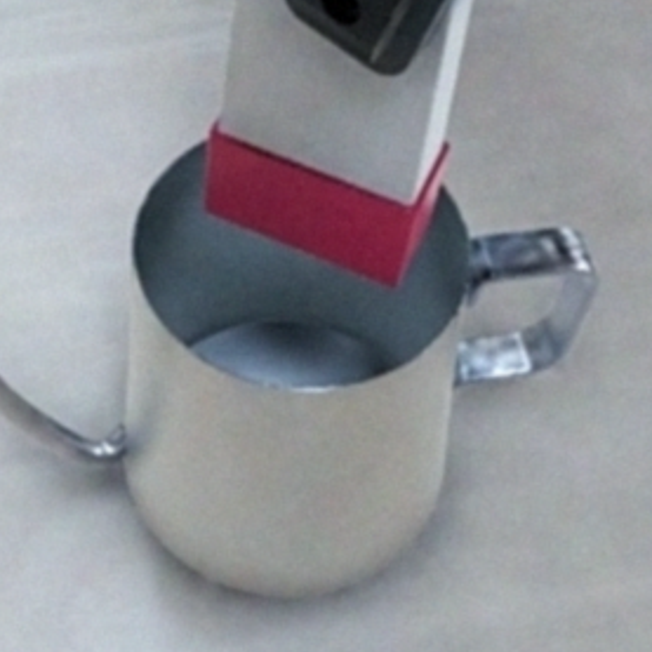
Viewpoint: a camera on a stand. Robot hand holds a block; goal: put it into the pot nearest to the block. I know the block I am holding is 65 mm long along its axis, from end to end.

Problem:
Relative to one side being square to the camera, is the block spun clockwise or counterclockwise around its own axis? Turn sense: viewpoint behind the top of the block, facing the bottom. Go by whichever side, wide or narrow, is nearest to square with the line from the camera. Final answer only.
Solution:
clockwise

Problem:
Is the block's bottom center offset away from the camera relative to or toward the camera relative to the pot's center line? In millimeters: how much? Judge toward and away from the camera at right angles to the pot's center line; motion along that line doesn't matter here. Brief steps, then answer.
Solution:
Bottom at (316, 216), pot at (300, 245)
Gap along the axis ≈ 5.4 mm
Pushed straight in, it lands at (314, 233)
Its miss has a component of 12.8 px away from the camera
Scale that way ≈ 4.23 px/mm
Offset = 12.8 / 4.23 = 3.0 mm
Answer: away, 3.0 mm

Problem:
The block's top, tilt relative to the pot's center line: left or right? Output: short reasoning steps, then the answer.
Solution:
Bottom at (316, 216)
30 mm back along its center line: (334, 107)
If it were straight, that would be at (327, 105)
The difference has a component of 7.2 px right
At about 5.98 px/mm, that's 7.2 / 5.98 = 1.2 mm
Its top leans asin(1.2 / 30) = 2° that way, so its bottom points left
Answer: right

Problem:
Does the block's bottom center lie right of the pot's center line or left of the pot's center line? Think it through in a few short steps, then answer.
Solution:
Bottom at (316, 216), pot at (300, 245)
Gap along the axis ≈ 5.4 mm
Pushed straight in, it lands at (314, 233)
Its miss has a component of 12.4 px right
Scale that way ≈ 5.35 px/mm
Offset = 12.4 / 5.35 = 2.3 mm
Answer: right

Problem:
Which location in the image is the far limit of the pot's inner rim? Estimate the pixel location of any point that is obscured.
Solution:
(313, 122)

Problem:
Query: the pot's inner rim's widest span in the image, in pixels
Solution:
333 px

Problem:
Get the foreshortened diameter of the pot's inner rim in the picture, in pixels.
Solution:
263 px

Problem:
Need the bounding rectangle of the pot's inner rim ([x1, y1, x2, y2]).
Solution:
[137, 123, 467, 388]

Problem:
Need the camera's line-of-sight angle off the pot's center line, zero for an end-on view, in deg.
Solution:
37°

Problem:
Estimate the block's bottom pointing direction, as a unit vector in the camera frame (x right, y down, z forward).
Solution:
[-0.03, 0.60, 0.80]

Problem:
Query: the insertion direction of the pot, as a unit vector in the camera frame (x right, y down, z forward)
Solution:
[0.01, 0.61, 0.79]
